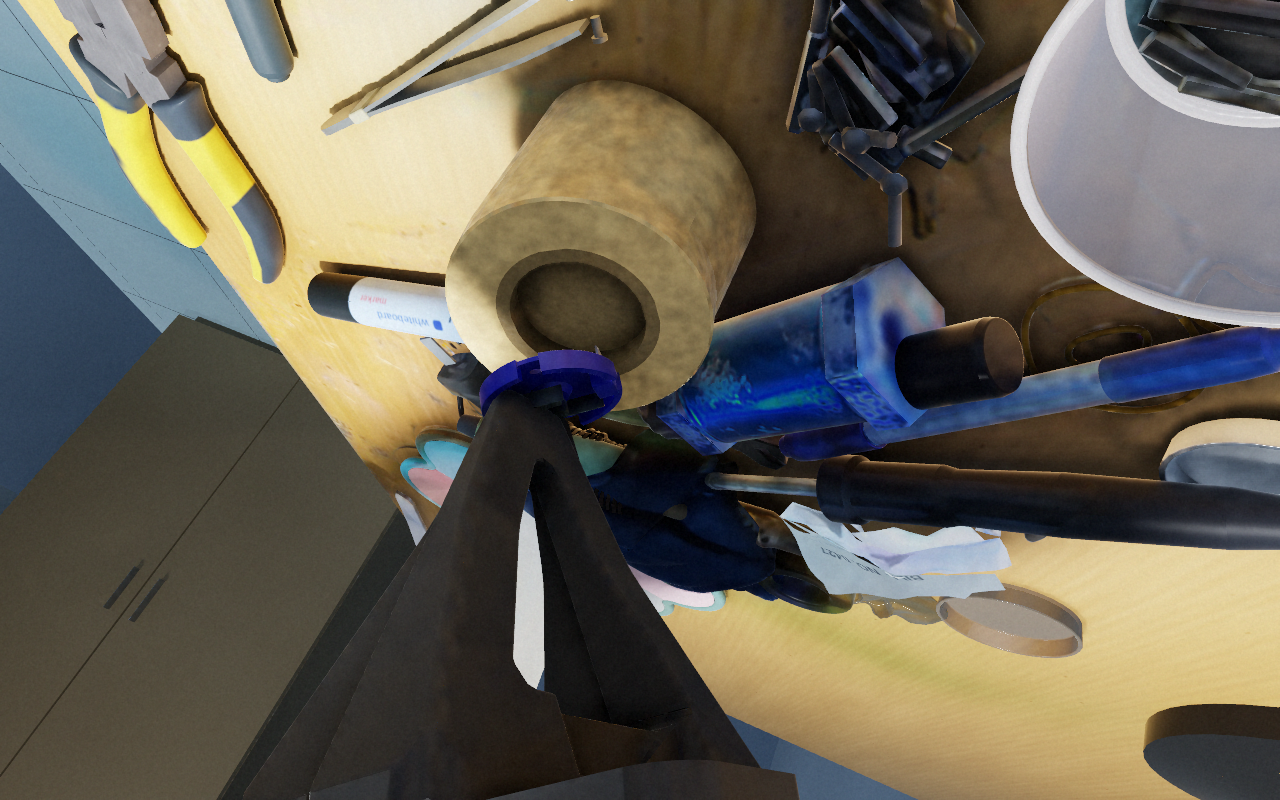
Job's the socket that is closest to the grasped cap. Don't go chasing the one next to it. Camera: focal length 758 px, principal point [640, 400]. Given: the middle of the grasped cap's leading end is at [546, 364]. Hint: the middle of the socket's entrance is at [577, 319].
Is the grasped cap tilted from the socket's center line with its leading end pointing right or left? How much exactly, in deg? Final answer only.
left, 24 deg
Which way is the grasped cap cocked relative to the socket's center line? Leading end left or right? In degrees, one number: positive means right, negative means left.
-24
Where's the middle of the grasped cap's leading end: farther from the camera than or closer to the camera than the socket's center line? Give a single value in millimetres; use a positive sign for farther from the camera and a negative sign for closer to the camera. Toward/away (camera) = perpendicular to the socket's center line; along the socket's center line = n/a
-1.6
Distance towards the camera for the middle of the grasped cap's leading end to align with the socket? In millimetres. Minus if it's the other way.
-1.6
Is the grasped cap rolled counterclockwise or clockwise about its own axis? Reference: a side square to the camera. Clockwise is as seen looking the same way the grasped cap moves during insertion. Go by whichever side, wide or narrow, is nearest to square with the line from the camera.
counterclockwise
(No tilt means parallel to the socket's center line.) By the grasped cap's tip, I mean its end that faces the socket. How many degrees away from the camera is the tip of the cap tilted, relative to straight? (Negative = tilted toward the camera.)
-12°
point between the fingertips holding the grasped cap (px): [533, 406]
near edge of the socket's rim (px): [594, 266]
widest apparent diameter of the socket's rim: 139 px
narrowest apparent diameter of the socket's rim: 103 px
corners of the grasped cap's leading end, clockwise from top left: [491, 376], [596, 344], [601, 353], [497, 383]
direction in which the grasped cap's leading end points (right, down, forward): [-0.21, -0.88, 0.43]
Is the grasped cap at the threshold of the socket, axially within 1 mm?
no
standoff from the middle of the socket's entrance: 17.5 mm
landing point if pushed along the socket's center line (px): [564, 309]
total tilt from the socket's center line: 27 deg
